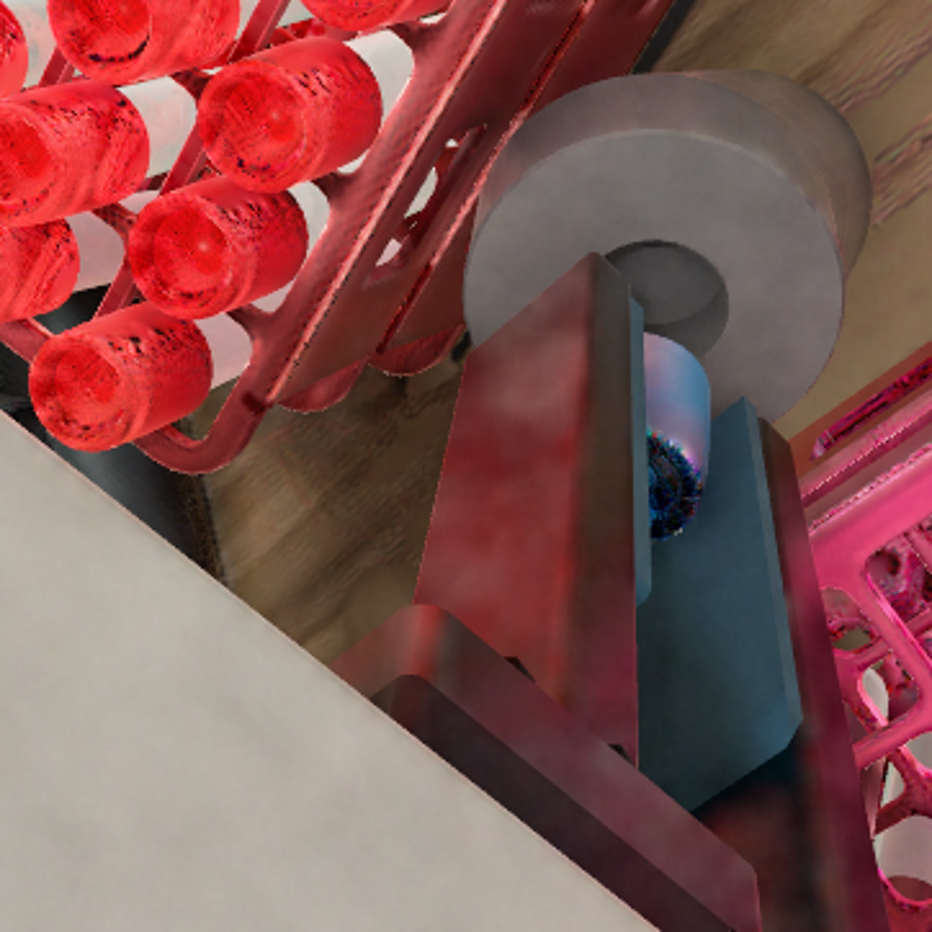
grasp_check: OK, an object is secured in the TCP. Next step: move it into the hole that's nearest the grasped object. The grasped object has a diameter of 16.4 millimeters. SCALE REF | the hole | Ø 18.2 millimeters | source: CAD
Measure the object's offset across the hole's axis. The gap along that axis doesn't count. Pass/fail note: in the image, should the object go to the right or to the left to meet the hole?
To the right
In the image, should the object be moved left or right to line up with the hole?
Right
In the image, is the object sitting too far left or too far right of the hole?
Left
